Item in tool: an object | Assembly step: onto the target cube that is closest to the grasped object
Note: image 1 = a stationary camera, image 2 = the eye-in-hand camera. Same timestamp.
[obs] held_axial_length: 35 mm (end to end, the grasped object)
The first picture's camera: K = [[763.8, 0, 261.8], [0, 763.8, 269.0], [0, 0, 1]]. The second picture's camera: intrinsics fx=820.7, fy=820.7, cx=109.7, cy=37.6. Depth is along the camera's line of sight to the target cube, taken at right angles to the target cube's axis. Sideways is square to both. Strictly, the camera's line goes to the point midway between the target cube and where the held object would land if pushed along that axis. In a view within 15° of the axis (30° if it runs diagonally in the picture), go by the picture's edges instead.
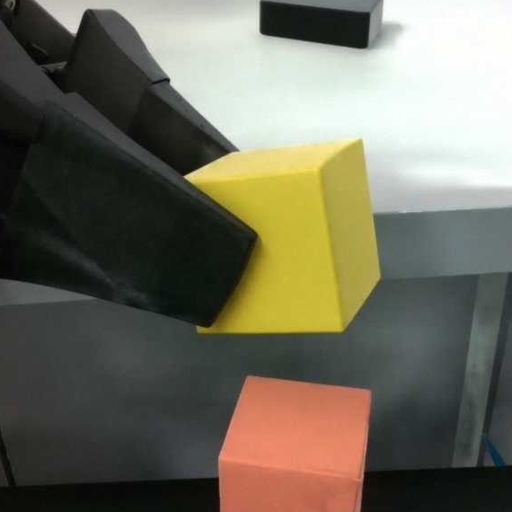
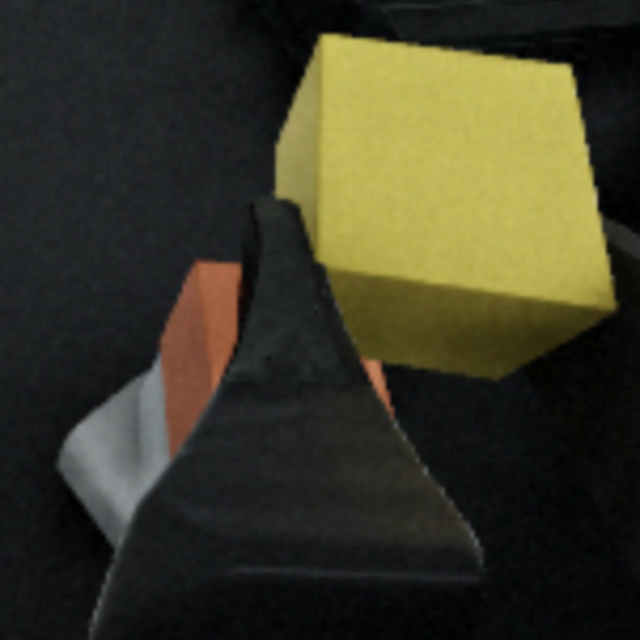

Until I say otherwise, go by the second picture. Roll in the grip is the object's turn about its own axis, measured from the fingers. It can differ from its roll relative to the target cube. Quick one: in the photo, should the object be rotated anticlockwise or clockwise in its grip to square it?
It should be rotated anticlockwise in its grip.

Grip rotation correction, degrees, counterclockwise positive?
+7°

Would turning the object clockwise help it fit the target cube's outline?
No.

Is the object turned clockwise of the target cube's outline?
Yes.

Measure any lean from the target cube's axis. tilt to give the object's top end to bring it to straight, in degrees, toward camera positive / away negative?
-15°

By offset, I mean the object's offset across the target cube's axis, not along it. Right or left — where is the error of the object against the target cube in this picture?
Right

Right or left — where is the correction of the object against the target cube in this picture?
Left
